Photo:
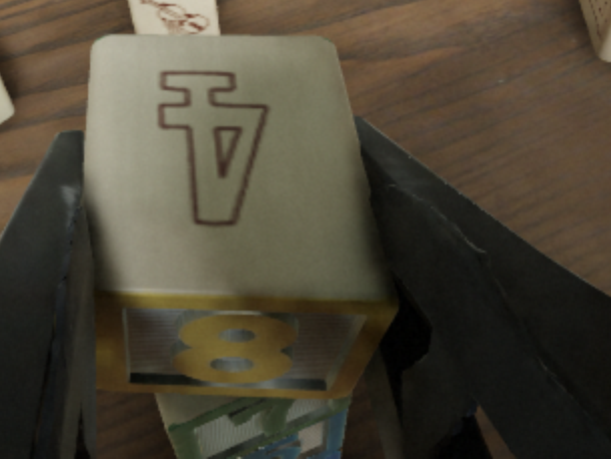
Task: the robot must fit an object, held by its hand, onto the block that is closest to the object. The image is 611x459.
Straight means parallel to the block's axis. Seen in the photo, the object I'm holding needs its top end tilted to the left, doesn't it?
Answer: Yes

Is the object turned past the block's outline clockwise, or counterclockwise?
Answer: clockwise

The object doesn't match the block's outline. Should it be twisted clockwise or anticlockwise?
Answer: anticlockwise

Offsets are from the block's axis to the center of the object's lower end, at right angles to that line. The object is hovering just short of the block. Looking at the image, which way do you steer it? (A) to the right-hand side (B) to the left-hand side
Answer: A

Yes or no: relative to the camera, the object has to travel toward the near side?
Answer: No

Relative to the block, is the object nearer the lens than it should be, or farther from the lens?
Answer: Nearer
